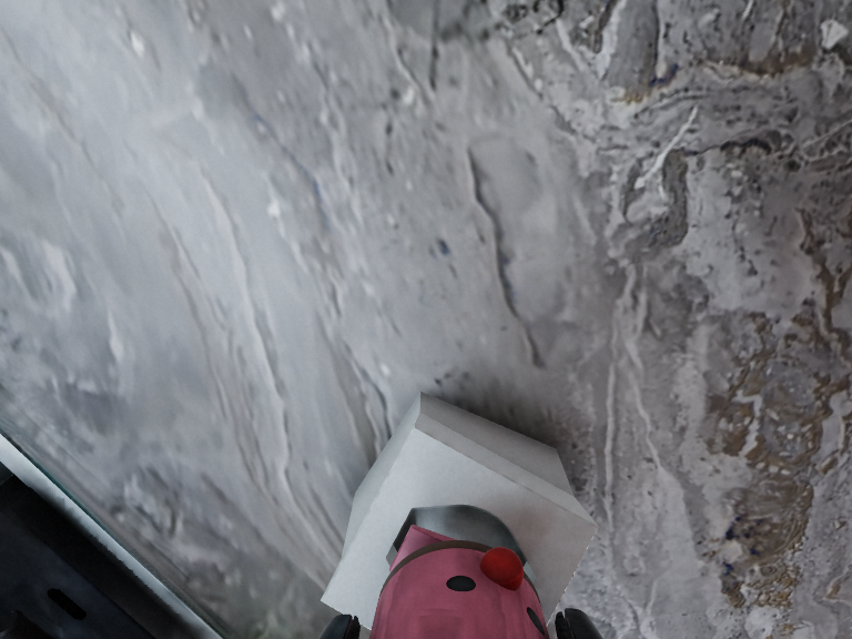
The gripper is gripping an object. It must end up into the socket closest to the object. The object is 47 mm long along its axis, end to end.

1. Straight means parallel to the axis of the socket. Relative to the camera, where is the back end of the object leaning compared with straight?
Away from the camera

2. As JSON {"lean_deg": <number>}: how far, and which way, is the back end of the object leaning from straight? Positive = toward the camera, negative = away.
{"lean_deg": -8}

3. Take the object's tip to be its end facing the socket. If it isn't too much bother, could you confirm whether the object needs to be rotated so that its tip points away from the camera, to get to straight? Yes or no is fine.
Yes
